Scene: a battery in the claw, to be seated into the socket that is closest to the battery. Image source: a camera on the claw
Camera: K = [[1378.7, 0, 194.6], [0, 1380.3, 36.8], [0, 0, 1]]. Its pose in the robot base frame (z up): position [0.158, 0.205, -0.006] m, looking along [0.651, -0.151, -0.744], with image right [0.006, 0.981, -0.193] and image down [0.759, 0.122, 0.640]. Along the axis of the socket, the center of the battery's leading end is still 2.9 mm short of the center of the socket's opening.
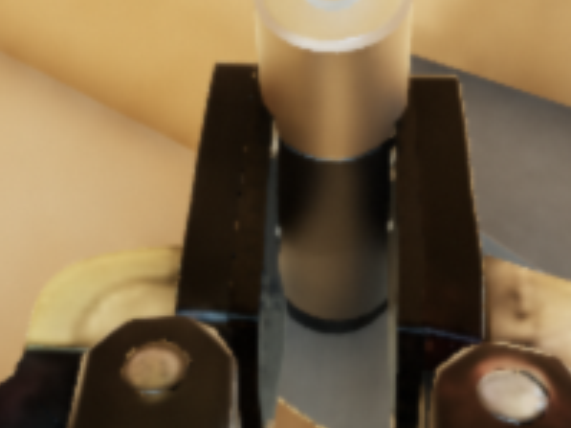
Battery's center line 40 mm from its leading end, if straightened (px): [330, 204]
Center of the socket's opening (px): [333, 267]
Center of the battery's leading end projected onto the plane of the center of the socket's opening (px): [336, 269]
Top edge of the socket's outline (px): [331, 202]
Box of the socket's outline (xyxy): [268, 202, 399, 334]
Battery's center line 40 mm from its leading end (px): [333, 44]
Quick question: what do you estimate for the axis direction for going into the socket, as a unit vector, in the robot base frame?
[0.84, 0.00, -0.54]
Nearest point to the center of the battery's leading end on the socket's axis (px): [333, 264]
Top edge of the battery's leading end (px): [334, 214]
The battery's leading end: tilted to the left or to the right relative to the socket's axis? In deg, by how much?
Left, 0.9°
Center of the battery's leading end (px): [336, 266]
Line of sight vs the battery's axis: 30.3°
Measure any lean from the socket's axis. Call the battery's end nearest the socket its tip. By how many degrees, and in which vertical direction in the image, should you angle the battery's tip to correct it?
22.7° up
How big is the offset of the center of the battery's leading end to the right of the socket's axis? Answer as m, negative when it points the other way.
0.0003
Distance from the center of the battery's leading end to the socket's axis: 0.0004 m
